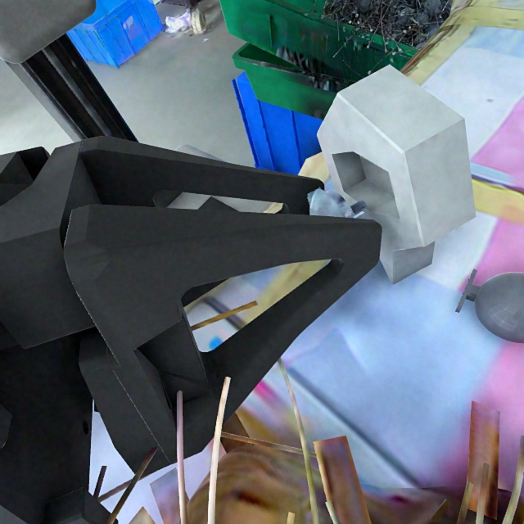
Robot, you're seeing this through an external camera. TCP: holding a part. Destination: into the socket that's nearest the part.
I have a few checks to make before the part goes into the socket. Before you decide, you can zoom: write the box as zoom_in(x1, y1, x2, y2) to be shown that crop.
zoom_in(250, 110, 450, 310)
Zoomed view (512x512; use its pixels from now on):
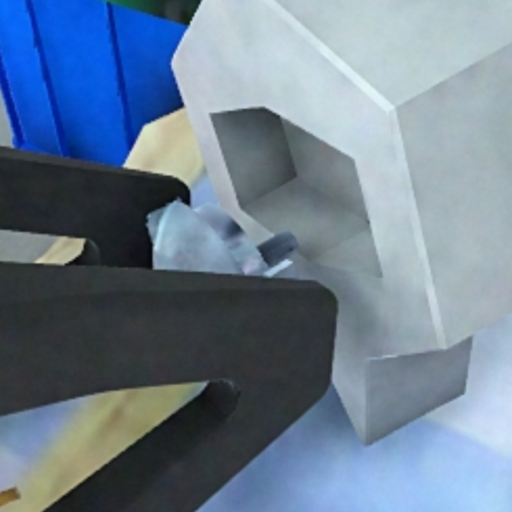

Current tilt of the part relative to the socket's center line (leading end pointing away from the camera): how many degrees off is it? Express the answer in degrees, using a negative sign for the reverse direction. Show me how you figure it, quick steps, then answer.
If it were straight, the part would be seen about 68° from end-on
It's seen about 71° from end-on
Its rear end leans 71 - 68 = 3° away from the camera, so its leading end points toward the camera
Answer: -3

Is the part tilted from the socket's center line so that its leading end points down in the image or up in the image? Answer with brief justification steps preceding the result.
Leading end at [291, 240]
10 mm back along its center line: [226, 280]
If it were straight, that would be at [226, 277]
The difference has a component of 2.7 px down in the image
At about 7.66 px/mm, that's 2.7 / 7.66 = 0.4 mm
Its rear end leans asin(0.4 / 10) = 2° that way, so its leading end points up in the image
Answer: up

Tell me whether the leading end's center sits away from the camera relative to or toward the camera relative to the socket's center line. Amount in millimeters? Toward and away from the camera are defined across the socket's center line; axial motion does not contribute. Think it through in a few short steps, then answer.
Leading end at [291, 240], socket at [287, 188]
Gap along the axis ≈ 2.0 mm
Pushed straight in, it lands at [304, 233]
Its miss has a component of 6.9 px away from the camera
Scale that way ≈ 3.16 px/mm
Offset = 6.9 / 3.16 = 2.2 mm
Answer: away, 2.2 mm

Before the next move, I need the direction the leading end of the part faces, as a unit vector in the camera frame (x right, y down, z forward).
[0.85, -0.52, 0.01]

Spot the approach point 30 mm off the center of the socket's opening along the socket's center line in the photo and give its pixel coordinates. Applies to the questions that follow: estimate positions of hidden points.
[85, 301]
